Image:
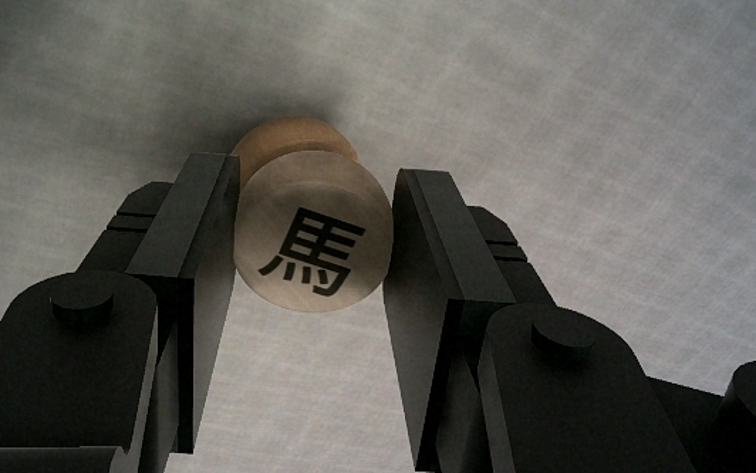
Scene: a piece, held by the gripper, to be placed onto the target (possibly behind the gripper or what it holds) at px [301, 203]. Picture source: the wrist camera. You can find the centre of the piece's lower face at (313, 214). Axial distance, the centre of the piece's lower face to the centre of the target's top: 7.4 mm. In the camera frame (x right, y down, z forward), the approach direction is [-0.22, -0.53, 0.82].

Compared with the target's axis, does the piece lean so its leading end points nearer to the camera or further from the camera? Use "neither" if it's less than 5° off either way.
Further
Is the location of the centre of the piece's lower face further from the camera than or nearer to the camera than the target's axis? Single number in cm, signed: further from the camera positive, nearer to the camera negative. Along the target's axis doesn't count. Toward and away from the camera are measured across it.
-0.2
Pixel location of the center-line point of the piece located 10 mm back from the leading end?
(312, 251)
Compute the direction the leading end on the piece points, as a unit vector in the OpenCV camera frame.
[0.03, -0.51, 0.86]
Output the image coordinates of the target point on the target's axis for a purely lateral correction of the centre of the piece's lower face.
(311, 228)
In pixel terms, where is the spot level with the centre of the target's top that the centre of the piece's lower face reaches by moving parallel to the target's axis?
(303, 190)
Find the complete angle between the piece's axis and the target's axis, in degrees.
15°
